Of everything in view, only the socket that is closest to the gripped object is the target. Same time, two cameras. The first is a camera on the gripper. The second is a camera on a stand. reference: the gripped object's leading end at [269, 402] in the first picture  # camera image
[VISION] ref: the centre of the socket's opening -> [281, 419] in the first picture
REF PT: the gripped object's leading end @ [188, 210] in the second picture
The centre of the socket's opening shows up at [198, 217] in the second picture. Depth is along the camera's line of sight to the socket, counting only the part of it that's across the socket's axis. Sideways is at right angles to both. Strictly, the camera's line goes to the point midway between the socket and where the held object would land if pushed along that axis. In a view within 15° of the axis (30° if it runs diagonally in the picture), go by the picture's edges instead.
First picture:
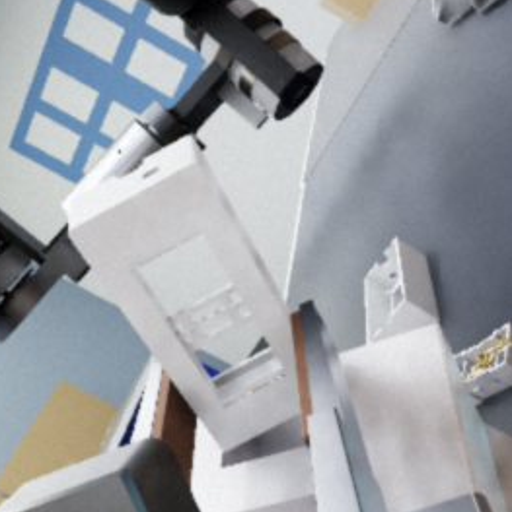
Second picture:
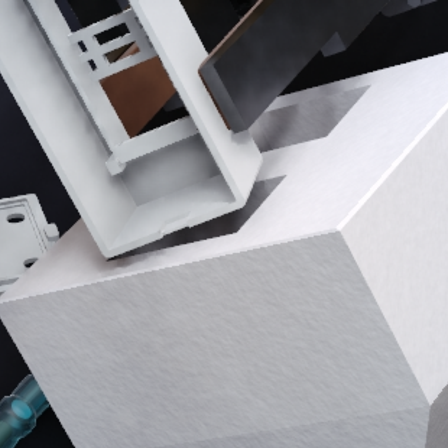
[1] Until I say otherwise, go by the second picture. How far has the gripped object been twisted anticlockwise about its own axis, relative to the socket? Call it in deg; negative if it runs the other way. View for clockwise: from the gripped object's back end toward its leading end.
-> 18

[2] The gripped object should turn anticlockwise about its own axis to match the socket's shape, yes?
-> no

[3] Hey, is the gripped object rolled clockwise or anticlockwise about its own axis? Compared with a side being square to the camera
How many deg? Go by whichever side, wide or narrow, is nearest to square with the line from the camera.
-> clockwise, 25°

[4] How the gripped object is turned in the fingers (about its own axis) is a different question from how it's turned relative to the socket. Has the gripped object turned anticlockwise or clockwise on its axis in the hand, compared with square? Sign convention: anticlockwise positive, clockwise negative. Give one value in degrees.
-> 11

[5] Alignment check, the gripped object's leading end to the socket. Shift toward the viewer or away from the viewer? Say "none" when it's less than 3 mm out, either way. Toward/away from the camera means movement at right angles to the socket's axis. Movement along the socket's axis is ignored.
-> away

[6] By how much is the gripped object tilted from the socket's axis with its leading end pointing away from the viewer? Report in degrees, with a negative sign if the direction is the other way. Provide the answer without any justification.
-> -1

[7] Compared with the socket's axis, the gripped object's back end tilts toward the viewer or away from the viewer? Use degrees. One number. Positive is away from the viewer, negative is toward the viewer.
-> 1

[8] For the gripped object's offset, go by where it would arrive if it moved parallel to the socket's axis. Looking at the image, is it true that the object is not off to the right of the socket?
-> Yes

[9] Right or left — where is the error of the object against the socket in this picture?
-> Left
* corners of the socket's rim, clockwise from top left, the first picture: [228, 405], [343, 370], [345, 435], [216, 469]
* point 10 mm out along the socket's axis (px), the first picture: [266, 395]
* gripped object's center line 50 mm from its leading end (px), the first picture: [186, 270]
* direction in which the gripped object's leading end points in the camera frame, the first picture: [0.44, 0.78, 0.45]
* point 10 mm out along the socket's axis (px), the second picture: [177, 179]
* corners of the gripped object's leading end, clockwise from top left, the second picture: [133, 215], [270, 162], [247, 205], [105, 259]
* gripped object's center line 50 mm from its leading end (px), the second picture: [81, 13]
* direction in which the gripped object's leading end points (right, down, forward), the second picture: [0.45, 0.83, 0.31]
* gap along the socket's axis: 3.9 mm
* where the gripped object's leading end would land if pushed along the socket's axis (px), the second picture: [196, 225]
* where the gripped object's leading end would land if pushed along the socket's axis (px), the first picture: [275, 411]
